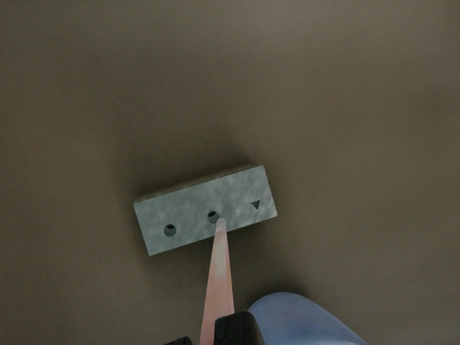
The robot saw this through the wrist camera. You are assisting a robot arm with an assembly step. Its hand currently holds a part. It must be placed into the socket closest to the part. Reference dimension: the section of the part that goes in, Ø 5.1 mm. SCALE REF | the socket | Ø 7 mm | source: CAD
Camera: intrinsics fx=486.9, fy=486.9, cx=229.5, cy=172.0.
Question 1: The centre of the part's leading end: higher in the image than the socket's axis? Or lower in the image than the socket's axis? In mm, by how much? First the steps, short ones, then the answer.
Leading end at [221, 221], socket at [213, 217]
Gap along the axis ≈ 7.3 mm
Pushed straight in, it lands at [219, 219]
Its miss has a component of 2.8 px down in the image
Scale that way ≈ 1.74 px/mm
Offset = 2.8 / 1.74 = 1.6 mm
Answer: 1.6 mm lower
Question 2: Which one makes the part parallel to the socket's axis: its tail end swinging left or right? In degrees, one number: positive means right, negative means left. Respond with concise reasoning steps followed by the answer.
Leading end at [221, 221]
50 mm back along its center line: [220, 237]
If it were straight, that would be at [231, 238]
The difference has a component of 10.2 px left
At about 2.2 px/mm, that's 10.2 / 2.2 = 4.6 mm
Its tail end leans asin(4.6 / 50) = 5° that way, so its leading end points right
Answer: 5
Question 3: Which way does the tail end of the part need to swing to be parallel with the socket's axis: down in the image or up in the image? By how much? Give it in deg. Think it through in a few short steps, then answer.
Leading end at [221, 221]
50 mm back along its center line: [220, 237]
If it were straight, that would be at [231, 238]
The difference has a component of 1.7 px up in the image
At about 2.19 px/mm, that's 1.7 / 2.19 = 0.8 mm
Its tail end leans asin(0.8 / 50) = 1° that way, so its leading end points down in the image
Answer: 1 degree down
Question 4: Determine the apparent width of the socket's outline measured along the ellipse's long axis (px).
12
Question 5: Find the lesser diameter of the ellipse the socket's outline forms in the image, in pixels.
12
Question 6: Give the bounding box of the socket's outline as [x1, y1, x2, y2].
[207, 211, 219, 223]
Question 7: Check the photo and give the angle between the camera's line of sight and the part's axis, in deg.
8
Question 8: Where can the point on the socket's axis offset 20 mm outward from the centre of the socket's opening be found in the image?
[216, 222]
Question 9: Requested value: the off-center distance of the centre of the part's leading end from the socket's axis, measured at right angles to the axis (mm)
4.1
